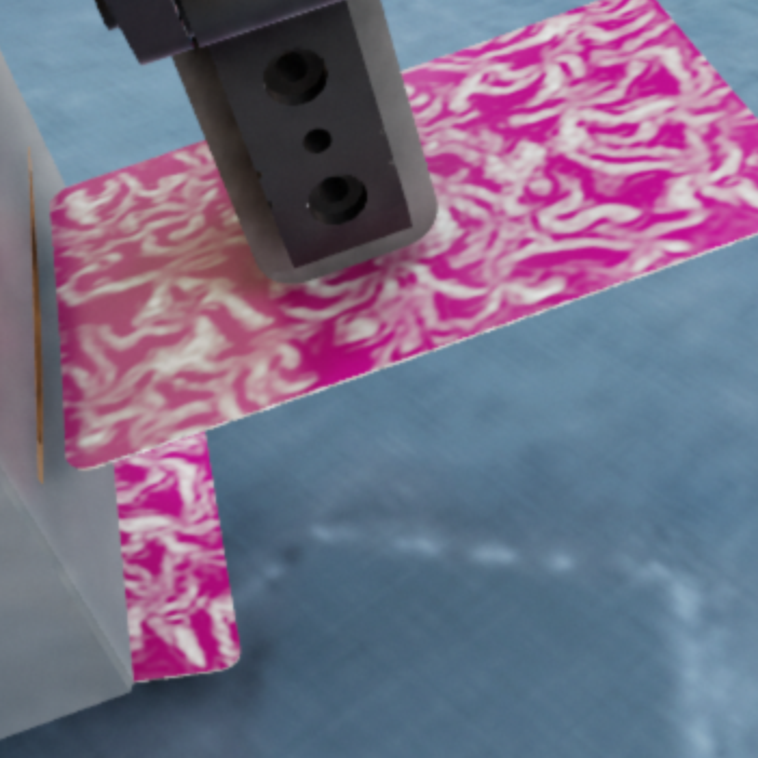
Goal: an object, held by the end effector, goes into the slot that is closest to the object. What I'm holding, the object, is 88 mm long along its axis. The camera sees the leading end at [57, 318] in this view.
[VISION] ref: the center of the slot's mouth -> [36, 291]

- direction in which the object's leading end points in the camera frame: [-0.94, 0.34, -0.08]
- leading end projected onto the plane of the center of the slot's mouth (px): [37, 325]
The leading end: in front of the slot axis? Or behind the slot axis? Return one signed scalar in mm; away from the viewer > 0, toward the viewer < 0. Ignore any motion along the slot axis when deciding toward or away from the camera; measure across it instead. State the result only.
-6
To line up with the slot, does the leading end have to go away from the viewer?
yes
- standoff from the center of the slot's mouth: 3 mm
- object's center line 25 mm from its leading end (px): [254, 249]
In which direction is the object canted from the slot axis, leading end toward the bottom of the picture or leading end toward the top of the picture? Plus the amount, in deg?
1° down
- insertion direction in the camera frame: [-0.94, 0.32, -0.09]
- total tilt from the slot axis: 1°
